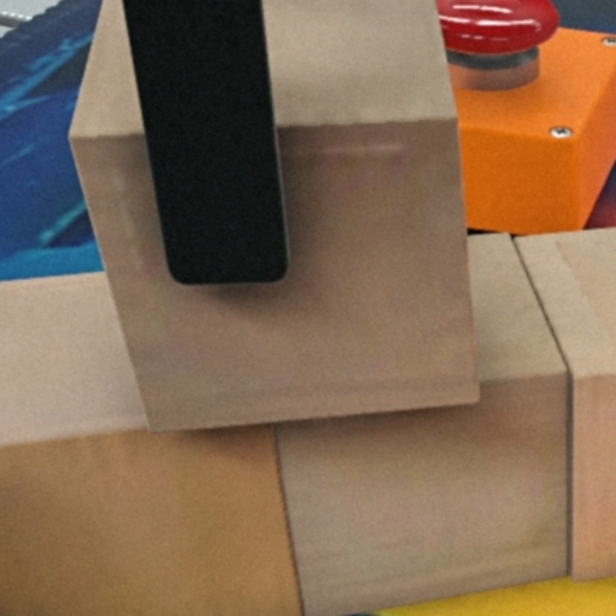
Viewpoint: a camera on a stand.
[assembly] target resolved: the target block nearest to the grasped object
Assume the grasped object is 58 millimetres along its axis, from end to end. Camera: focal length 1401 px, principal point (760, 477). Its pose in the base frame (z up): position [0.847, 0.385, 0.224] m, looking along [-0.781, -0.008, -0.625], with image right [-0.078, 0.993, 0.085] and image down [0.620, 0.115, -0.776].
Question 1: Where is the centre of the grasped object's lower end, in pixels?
(316, 330)

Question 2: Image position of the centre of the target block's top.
(401, 310)

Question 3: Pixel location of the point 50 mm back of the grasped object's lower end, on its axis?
(278, 94)

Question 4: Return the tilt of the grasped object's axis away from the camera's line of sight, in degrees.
56.3°

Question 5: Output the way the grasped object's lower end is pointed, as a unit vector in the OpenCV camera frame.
[-0.07, 0.76, 0.64]

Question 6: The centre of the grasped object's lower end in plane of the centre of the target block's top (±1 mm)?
no

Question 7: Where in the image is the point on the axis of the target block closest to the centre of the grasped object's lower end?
(398, 283)

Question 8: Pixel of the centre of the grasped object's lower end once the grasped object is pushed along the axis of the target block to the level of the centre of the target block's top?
(320, 359)

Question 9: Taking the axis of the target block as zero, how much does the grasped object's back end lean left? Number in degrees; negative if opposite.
1.3

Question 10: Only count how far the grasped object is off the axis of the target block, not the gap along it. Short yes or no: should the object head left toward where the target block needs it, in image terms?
No

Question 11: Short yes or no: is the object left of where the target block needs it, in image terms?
Yes

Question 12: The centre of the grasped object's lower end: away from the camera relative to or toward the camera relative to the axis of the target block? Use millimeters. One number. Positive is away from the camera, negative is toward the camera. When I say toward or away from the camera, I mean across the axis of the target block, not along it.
-16.0

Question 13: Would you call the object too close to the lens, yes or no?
Yes

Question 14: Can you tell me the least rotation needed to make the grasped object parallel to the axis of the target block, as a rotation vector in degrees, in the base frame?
[-1, -1, 0]

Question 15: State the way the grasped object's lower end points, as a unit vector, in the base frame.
[-0.02, 0.02, -1.00]

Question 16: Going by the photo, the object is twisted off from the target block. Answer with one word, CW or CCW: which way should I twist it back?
CCW

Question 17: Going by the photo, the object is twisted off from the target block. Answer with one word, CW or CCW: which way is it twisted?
CW

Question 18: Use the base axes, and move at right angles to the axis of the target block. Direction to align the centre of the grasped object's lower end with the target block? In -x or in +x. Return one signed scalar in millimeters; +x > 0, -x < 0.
-20.9

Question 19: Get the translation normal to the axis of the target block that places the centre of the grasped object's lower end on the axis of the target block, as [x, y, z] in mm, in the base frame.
[-20.9, 10.5, 0.0]

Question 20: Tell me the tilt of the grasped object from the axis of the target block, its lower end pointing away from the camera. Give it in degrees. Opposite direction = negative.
1.0

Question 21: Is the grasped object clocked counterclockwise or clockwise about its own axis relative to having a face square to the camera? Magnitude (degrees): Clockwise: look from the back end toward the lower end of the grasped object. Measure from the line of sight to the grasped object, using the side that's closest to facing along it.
clockwise, 4.4°
